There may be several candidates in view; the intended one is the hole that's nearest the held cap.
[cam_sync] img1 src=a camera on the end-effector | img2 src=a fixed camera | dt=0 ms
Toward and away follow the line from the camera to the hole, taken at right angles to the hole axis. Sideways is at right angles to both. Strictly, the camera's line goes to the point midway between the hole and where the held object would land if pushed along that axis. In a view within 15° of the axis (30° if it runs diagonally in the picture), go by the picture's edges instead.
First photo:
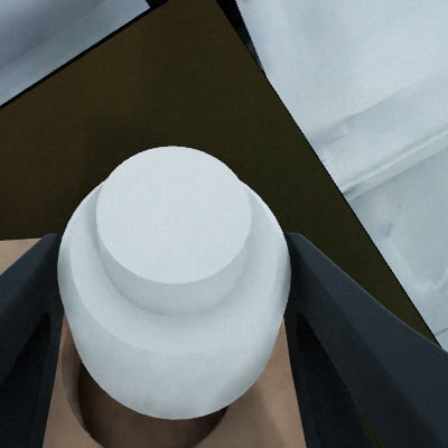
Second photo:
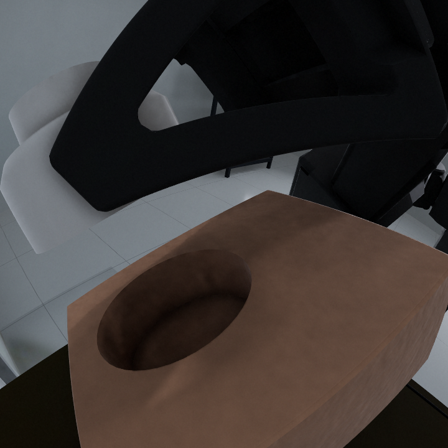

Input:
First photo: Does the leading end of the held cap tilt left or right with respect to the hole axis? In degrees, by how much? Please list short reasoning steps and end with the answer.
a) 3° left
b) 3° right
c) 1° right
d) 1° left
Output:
Leading end at (173, 296)
30 mm back along its center line: (171, 218)
If it were straight, that would be at (162, 219)
The difference has a component of 9.6 px right
At about 5.79 px/mm, that's 9.6 / 5.79 = 1.7 mm
Its tail end leans asin(1.7 / 30) = 3° that way, so its leading end points left
Final answer: a
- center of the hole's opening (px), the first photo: (149, 348)
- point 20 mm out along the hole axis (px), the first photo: (141, 317)
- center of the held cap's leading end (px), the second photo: (112, 200)
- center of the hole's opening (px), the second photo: (168, 299)
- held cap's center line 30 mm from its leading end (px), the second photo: (63, 101)
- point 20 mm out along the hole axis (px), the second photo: (135, 240)
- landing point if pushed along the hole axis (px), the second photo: (160, 287)
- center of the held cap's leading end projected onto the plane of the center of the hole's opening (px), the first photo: (180, 347)
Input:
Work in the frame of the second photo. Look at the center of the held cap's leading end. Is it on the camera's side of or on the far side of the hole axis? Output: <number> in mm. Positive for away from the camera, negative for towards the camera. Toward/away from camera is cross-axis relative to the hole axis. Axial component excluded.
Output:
8.1
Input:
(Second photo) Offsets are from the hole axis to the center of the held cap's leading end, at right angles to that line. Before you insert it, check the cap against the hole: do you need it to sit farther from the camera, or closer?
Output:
Closer
